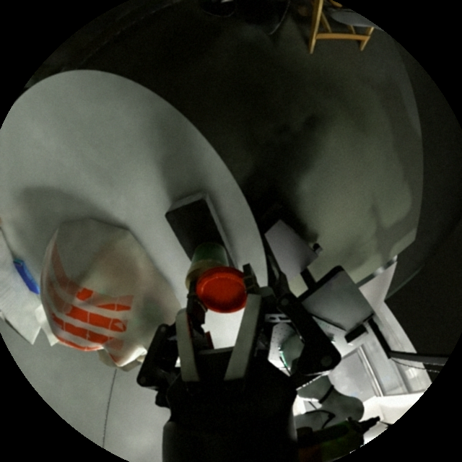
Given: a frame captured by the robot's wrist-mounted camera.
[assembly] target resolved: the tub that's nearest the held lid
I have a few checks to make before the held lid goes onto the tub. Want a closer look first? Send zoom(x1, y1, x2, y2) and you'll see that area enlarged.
zoom(160, 200, 300, 340)
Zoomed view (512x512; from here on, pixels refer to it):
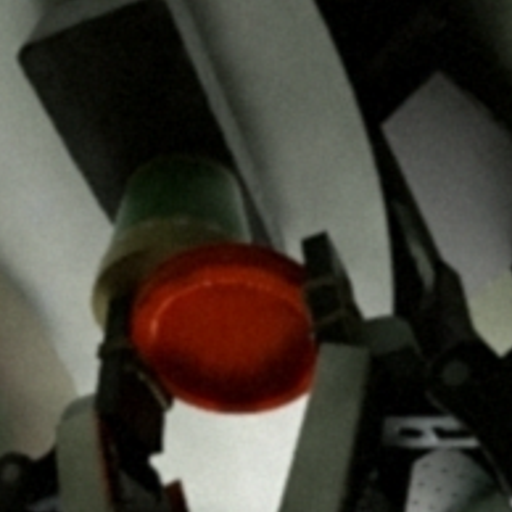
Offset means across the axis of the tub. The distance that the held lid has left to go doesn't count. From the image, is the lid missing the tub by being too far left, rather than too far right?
No
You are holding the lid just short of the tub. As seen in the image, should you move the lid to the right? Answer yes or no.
No
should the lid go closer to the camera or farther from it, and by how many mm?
farther from the camera, 3.6 mm
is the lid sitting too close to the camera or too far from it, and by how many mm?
too close to the camera, 3.6 mm
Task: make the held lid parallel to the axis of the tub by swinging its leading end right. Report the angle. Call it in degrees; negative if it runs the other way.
-6
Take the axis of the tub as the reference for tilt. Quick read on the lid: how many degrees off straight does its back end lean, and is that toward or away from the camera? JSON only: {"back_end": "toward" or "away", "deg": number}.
{"back_end": "toward", "deg": 9}
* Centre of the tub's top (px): (178, 310)
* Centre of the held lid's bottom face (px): (234, 328)
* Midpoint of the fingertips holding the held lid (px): (230, 283)
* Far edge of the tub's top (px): (181, 365)
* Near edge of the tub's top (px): (174, 244)
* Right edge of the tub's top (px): (266, 309)
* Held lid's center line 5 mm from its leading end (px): (232, 341)
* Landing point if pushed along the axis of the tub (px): (232, 301)
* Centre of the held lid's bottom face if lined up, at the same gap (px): (177, 338)
